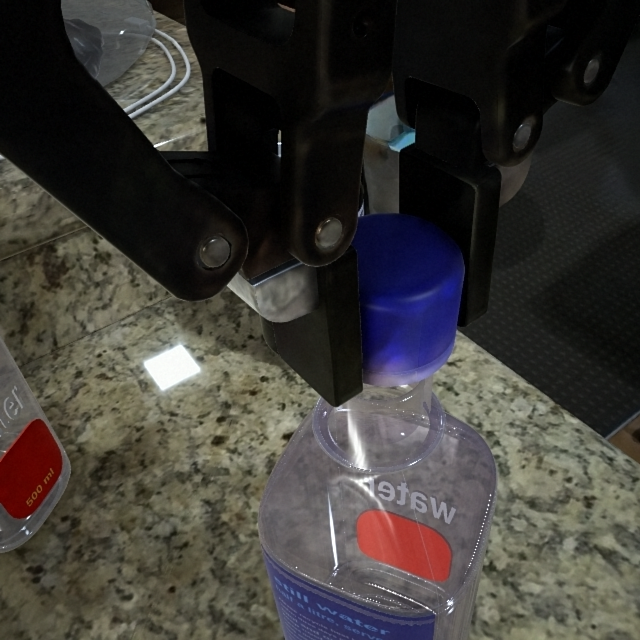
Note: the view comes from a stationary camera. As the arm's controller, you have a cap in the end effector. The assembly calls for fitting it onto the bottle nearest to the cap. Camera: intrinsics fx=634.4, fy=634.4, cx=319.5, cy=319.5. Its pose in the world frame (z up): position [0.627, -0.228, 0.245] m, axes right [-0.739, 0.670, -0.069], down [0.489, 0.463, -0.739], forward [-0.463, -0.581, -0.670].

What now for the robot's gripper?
Tilt the cap's upper end 2.1 deg to the left and 3.9 deg further from the camera, pivoting on its leading end. Shift the cap 0.17 cm to the left and 0.25 cm nearer to the camera. Then slide it straight on.
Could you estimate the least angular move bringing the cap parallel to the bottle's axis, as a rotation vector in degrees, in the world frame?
[4, -1, 0]
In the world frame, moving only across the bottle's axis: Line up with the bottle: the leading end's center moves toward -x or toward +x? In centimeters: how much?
+x, 0.30 cm
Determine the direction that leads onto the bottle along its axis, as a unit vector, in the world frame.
[0.00, 0.00, -1.00]
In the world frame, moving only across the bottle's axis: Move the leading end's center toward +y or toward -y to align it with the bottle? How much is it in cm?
+y, 0.05 cm
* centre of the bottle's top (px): (377, 363)
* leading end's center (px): (384, 332)
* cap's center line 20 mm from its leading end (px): (388, 265)
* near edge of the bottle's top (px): (377, 406)
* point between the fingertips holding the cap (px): (388, 335)
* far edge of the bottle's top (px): (377, 325)
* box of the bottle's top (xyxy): [322, 326, 433, 406]
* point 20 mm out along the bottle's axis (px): (376, 296)
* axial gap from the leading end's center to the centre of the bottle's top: 0.73 cm
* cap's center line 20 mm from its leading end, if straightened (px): (384, 261)
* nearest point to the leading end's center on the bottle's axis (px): (377, 340)
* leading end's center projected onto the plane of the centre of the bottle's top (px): (384, 355)
